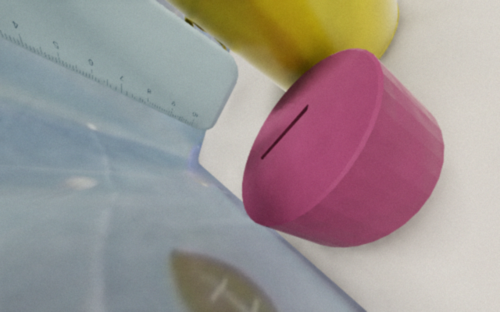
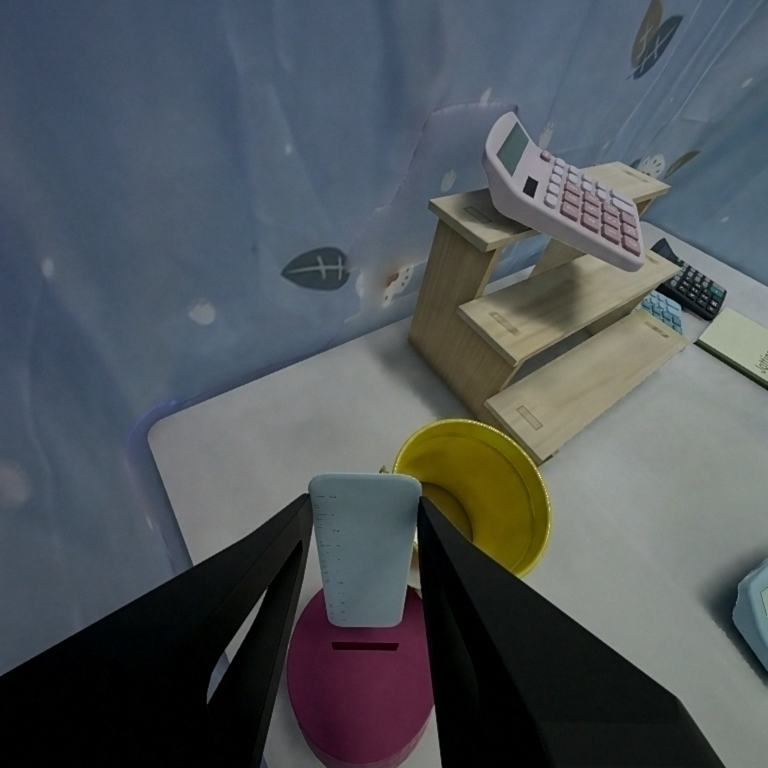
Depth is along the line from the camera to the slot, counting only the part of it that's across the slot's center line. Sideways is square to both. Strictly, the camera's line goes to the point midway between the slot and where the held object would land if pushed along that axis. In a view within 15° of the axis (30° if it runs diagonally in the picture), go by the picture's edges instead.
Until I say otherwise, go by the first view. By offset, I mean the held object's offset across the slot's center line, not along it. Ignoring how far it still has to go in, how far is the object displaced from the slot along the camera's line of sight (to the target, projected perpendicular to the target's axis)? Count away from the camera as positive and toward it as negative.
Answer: -3.0 mm
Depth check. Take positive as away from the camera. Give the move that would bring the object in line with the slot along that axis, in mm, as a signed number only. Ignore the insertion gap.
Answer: +3.0
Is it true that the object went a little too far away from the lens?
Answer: No
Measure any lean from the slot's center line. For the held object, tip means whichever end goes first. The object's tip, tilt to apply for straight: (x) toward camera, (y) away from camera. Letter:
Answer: x
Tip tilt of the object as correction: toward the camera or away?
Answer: As correction, the tip should be tilted 3.4° toward the camera.
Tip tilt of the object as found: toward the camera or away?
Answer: As found, the tip is tilted 3.4° away from the camera.
